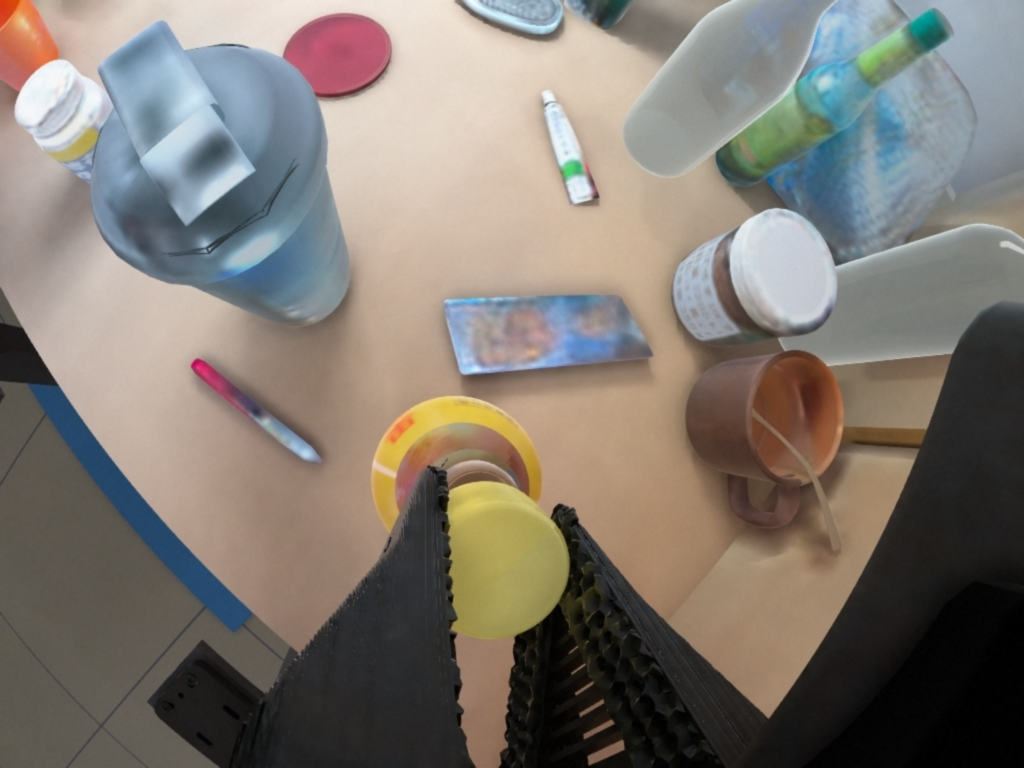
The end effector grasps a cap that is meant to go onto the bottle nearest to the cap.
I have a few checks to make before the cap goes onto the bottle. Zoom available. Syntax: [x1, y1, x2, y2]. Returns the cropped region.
[350, 420, 590, 660]
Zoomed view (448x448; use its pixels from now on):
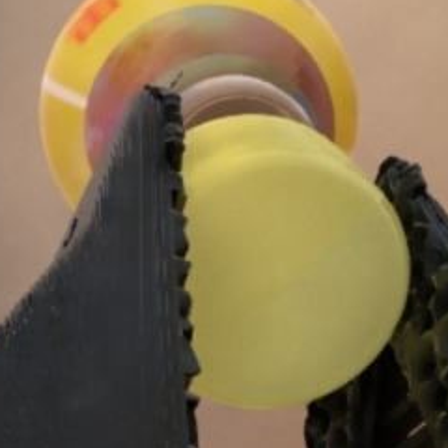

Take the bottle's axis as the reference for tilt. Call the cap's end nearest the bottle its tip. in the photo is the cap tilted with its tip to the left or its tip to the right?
left

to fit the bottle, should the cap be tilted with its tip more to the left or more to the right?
right

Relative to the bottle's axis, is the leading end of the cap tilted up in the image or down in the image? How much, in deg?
4 degrees up

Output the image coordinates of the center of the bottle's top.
[240, 168]

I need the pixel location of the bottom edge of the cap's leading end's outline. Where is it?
[247, 353]

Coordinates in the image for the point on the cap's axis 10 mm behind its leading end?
[264, 266]

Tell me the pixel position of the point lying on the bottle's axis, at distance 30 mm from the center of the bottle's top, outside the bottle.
[275, 212]

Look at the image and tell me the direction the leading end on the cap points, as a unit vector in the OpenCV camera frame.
[-0.24, -0.02, 0.97]

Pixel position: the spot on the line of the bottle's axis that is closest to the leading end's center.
[282, 222]

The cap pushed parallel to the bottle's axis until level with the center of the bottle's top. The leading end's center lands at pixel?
[212, 180]
